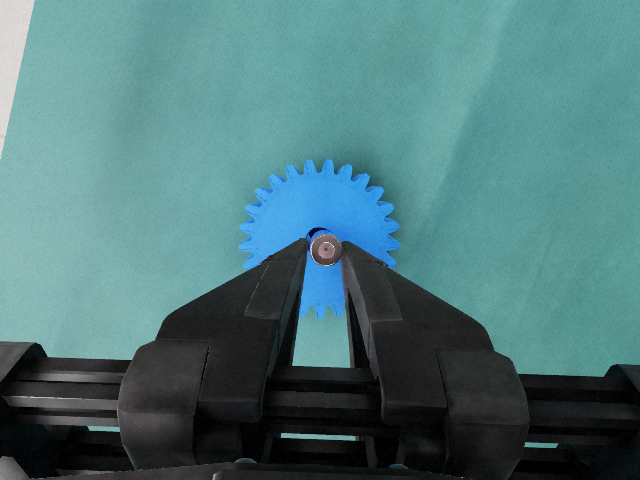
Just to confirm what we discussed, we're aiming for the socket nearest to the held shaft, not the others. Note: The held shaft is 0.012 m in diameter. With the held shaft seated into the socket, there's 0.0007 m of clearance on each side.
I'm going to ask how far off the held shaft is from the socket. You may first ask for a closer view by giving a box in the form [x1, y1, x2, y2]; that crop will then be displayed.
[270, 200, 370, 300]
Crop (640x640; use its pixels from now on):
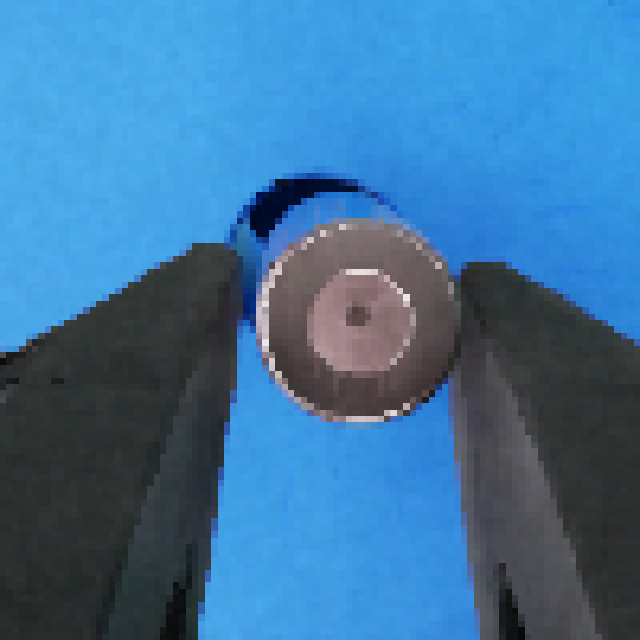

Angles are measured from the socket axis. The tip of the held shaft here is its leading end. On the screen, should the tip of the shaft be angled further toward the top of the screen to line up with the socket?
Yes

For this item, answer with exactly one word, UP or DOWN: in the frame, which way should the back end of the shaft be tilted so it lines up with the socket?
DOWN

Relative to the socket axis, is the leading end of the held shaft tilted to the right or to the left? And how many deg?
0°

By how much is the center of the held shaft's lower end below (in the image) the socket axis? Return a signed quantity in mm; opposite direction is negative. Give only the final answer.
-0.1
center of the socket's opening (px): x=318, y=264
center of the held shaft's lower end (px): x=340, y=269
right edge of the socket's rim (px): x=405, y=264
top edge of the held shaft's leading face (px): x=340, y=191
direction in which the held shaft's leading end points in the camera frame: [-0.01, -0.05, 1.00]
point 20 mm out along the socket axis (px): x=321, y=306

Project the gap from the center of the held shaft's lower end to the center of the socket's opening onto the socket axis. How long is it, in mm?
Can't tell exactly from nearly end-on: about 0 to 18 mm. A side view would help.
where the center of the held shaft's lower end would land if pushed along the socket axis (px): x=339, y=262
